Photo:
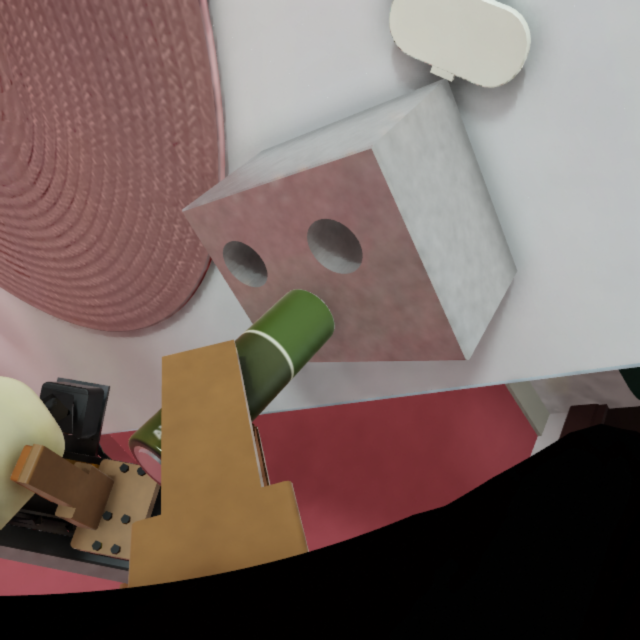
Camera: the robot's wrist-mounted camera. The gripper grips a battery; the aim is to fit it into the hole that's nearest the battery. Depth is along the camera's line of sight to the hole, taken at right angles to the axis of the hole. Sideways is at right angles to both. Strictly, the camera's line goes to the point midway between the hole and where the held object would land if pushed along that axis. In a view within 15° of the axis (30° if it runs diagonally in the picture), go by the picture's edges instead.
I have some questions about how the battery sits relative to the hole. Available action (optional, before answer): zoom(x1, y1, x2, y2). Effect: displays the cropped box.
zoom(220, 150, 460, 390)
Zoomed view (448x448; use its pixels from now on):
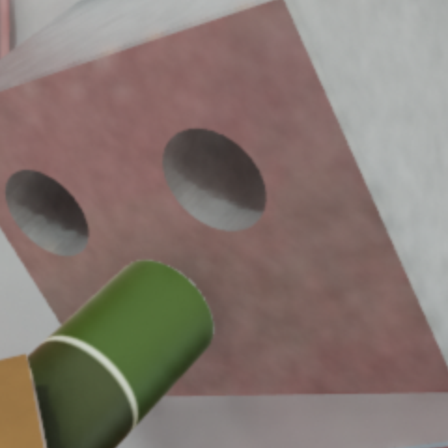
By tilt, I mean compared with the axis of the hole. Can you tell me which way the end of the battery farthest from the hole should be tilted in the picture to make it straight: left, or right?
Right
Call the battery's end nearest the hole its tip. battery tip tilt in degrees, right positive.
3
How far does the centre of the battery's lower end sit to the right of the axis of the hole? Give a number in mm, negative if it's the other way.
6.6
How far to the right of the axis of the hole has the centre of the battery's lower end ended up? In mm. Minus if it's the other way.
6.6
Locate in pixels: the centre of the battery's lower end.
[174, 299]
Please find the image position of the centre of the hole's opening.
[213, 181]
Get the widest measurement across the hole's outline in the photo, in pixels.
119
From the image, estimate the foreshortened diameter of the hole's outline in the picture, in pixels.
83
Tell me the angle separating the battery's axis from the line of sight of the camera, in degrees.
52
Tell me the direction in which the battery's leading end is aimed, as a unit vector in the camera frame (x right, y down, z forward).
[0.55, -0.57, 0.61]
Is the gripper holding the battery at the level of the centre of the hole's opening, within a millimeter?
No
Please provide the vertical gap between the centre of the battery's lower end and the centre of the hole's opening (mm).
20.8
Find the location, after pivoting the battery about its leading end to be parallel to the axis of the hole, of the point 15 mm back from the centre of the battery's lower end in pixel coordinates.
[106, 377]
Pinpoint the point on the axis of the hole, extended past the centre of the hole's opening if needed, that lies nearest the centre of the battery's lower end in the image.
[130, 269]
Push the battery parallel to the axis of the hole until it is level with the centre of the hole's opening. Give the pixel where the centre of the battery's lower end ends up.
[254, 208]
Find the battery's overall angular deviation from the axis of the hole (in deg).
3
